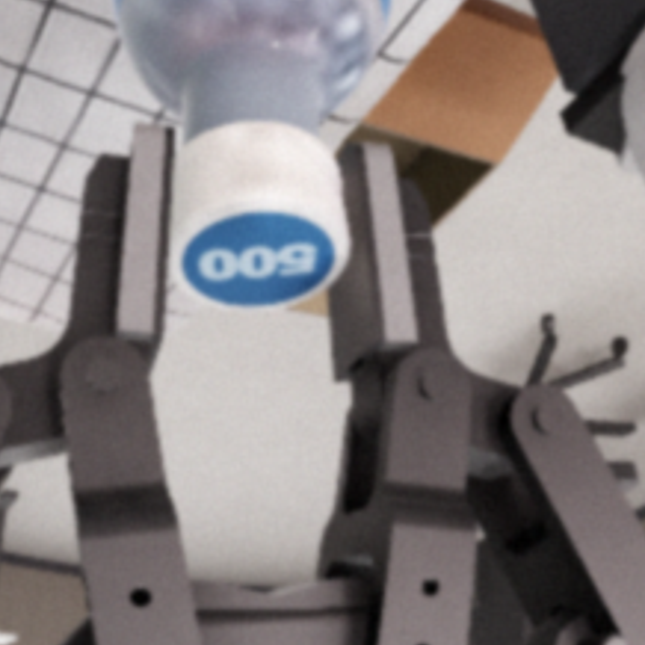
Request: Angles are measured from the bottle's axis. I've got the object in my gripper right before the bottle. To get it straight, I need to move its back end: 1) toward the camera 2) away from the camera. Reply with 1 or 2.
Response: 2
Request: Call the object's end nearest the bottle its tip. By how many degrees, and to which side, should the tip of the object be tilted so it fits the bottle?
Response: 4.2° to the right
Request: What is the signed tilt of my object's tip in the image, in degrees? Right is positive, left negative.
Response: -4.2°
